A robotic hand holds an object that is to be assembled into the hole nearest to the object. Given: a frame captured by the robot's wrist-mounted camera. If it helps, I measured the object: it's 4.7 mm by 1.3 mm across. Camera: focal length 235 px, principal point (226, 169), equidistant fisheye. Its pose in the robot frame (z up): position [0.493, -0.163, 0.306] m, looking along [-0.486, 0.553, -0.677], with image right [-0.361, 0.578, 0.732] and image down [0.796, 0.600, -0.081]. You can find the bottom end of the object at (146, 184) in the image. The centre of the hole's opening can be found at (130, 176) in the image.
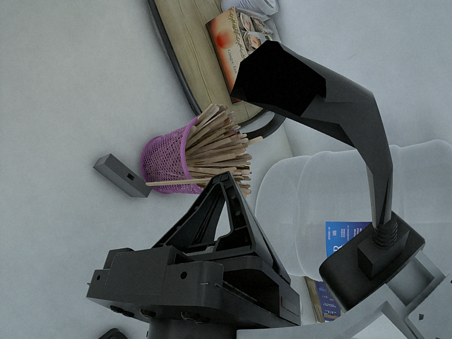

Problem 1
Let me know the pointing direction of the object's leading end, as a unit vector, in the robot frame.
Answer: [0.07, -0.10, -0.99]
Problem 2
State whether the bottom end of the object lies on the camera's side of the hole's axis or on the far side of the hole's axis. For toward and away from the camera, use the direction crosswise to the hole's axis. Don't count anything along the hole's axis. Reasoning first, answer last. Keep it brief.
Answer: Leading end at (146, 184), hole at (130, 176)
Gap along the axis ≈ 23.5 mm
Pushed straight in, it lands at (136, 185)
Its miss has a component of 4.9 px away from the camera
Scale that way ≈ 0.85 px/mm
Offset = 4.9 / 0.85 = 5.8 mm
Answer: Far side
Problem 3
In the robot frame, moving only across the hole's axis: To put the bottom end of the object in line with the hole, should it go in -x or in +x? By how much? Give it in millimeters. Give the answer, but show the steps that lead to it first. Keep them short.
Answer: Move down in the image ≈ -9.0 mm, along [0.76, 0.65, 0.00]
Move away from the camera ≈ -5.8 mm, along [-0.65, 0.76, 0.00]
x: -9.0 × 0.76 + -5.8 × -0.65 = -3.1 mm
Answer: -x, 3.1 mm
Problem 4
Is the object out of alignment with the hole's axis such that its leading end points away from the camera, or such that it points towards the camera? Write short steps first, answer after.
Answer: If it were straight, the object would be seen about 28° from end-on
It's seen about 35° from end-on
Its tail end leans 35 - 28 = 7° away from the camera, so its leading end points towards the camera
Answer: Towards
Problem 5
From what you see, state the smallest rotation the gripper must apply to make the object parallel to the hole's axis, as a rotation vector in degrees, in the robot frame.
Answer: [6, 4, 0]
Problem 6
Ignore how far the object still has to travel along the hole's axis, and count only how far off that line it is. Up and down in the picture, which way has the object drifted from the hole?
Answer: Down
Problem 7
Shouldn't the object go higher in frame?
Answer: Yes
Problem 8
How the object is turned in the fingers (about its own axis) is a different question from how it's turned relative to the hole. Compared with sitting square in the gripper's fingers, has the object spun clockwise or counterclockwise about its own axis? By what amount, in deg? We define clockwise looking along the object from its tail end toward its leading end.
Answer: Can't tell exactly from this view: somewhere between 8° clockwise and 50° counterclockwise. A closer look or another angle would help.
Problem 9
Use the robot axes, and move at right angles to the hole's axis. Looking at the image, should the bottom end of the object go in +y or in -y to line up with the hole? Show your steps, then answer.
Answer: Move down in the image ≈ -9.0 mm, along [0.76, 0.65, 0.00]
Move away from the camera ≈ -5.8 mm, along [-0.65, 0.76, 0.00]
y: -9.0 × 0.65 + -5.8 × 0.76 = -10.3 mm
Answer: -y
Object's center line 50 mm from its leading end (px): (181, 182)
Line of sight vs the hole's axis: 24°
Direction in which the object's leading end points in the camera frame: [-0.81, 0.08, 0.58]
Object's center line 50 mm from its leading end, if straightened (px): (175, 182)
